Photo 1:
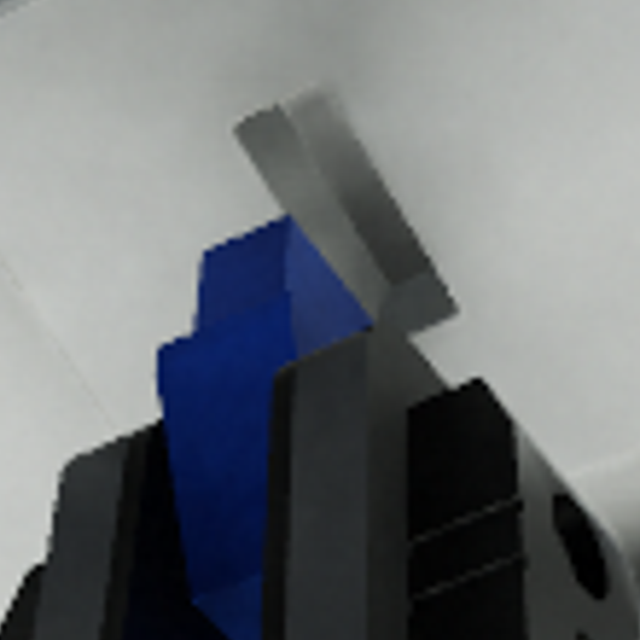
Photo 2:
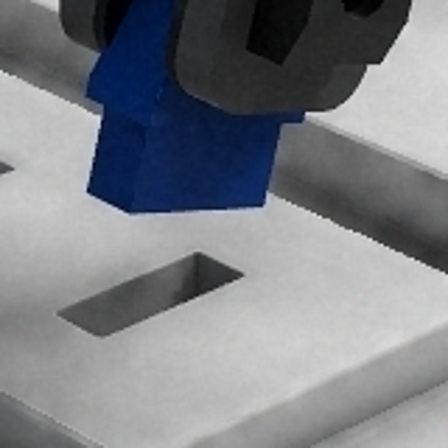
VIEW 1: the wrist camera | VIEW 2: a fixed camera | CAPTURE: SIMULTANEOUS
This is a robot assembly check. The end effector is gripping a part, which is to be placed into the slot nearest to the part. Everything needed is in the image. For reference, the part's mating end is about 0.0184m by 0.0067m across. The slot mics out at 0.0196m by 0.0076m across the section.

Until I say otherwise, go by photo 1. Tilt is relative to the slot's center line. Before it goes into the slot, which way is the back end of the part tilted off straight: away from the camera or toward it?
The back end is tilted 12° away from the camera.
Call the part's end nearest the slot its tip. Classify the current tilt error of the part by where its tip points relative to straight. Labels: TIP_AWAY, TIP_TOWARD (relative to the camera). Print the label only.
TIP_TOWARD
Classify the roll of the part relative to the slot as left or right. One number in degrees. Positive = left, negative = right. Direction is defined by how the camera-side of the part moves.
-1
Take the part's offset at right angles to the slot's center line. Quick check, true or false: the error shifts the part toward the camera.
False
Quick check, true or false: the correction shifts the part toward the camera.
True
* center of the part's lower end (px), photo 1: (318, 325)
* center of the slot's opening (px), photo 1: (346, 221)
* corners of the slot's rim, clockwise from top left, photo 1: (228, 126), (322, 80), (462, 313), (369, 354)
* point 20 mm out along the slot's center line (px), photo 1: (294, 358)
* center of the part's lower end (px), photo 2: (176, 199)
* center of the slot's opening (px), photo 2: (150, 293)
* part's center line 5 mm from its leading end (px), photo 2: (186, 152)
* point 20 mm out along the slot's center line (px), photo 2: (145, 112)
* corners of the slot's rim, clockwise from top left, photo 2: (51, 312), (197, 250), (246, 274), (101, 337)
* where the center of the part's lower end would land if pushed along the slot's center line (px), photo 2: (178, 290)
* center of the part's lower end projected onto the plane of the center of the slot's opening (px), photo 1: (343, 257)
